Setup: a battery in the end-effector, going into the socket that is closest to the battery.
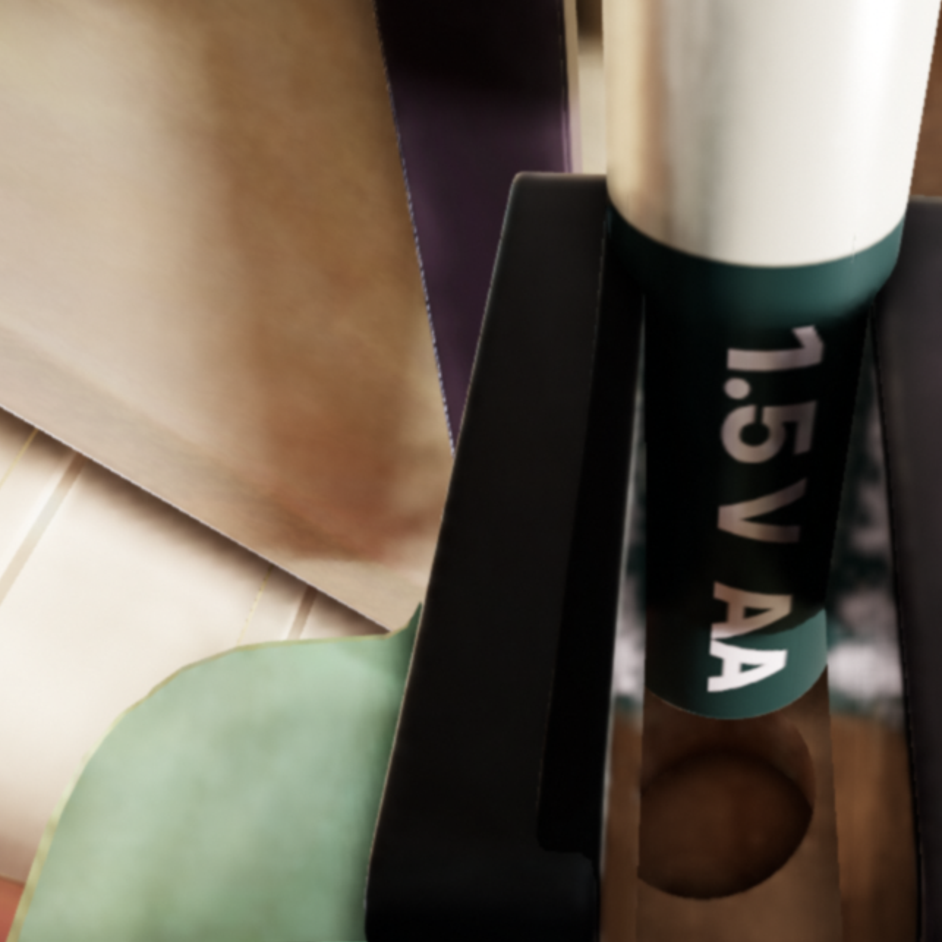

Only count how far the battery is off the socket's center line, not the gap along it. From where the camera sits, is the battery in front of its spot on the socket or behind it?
behind
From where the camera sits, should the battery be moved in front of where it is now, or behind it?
in front
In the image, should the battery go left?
Yes
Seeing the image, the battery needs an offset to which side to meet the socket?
The left
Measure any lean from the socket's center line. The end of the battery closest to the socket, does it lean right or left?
It leans left.
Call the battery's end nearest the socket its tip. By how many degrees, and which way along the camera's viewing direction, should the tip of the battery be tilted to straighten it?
7° away from the camera
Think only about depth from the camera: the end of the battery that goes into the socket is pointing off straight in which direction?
Toward the camera
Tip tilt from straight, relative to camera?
7° toward the camera.
